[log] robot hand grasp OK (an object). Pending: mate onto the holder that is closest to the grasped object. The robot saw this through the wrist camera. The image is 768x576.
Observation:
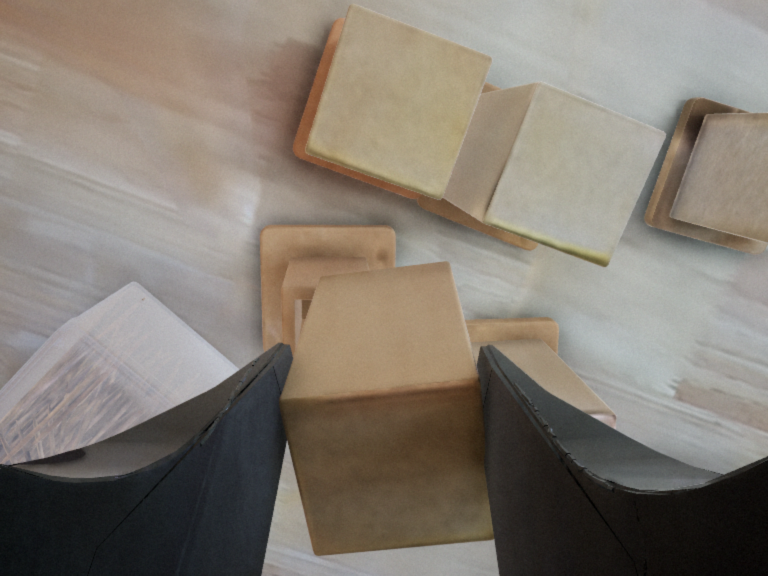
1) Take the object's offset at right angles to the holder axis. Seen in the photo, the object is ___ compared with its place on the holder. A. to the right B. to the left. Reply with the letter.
A
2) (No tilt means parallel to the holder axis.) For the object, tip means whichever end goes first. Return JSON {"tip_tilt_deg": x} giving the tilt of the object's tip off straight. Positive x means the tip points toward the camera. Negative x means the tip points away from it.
{"tip_tilt_deg": 5}
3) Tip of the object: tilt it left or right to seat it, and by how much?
Left by 6°
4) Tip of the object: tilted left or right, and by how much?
Right by 6°
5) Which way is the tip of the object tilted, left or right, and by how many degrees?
Right, 6 degrees
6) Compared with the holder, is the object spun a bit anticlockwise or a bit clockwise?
anticlockwise
